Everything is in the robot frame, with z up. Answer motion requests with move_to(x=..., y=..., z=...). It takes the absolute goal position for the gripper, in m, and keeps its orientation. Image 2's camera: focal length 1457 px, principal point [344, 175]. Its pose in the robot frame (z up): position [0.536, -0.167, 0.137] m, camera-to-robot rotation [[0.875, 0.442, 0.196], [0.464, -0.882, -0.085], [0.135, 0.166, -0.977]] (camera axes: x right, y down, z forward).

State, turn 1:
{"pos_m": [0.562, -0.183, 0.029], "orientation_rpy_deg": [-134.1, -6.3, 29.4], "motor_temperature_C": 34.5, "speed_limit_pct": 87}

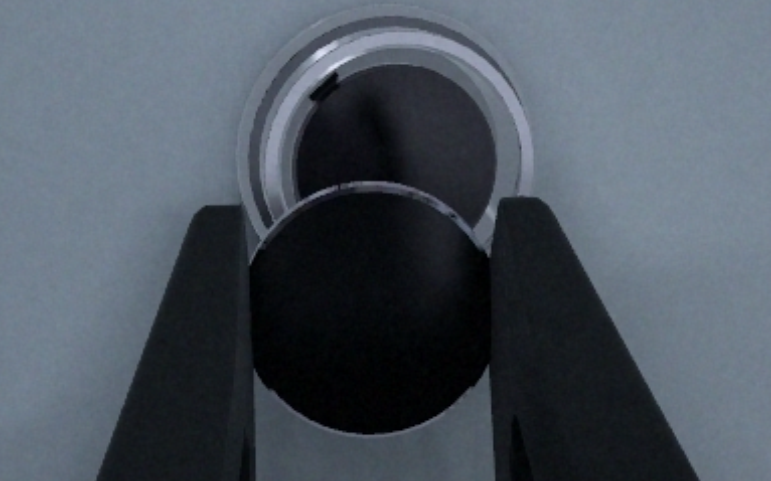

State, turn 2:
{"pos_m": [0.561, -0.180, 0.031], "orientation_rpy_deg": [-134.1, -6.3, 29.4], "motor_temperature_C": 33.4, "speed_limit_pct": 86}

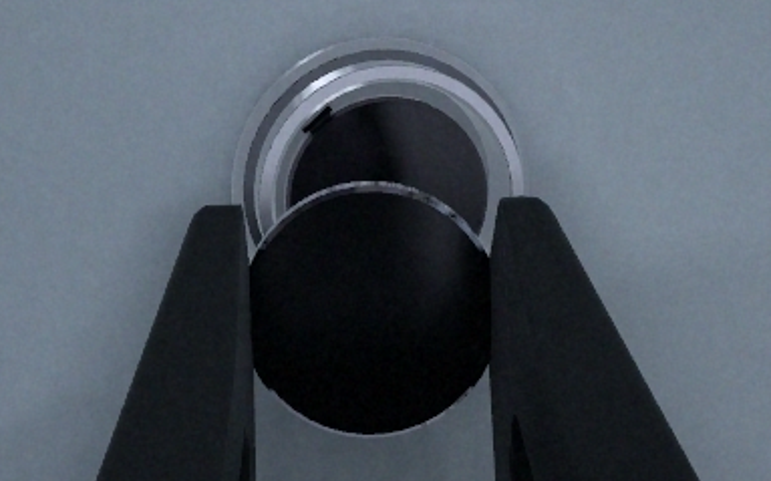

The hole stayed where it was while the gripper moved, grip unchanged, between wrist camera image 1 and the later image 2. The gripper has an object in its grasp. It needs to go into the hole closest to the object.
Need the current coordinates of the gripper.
[0.561, -0.180, 0.031]

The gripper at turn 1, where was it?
[0.562, -0.183, 0.029]

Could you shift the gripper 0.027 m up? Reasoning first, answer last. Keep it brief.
Now at [0.561, -0.180, 0.031]
Move by [0.000, 0.000, 0.027]
x: 0.561 + 0.000 = 0.561
y: -0.180 + 0.000 = -0.180
z: 0.031 + 0.027 = 0.058
=> move_to(x=0.561, y=-0.180, z=0.058)

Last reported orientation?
[-134.1, -6.3, 29.4]
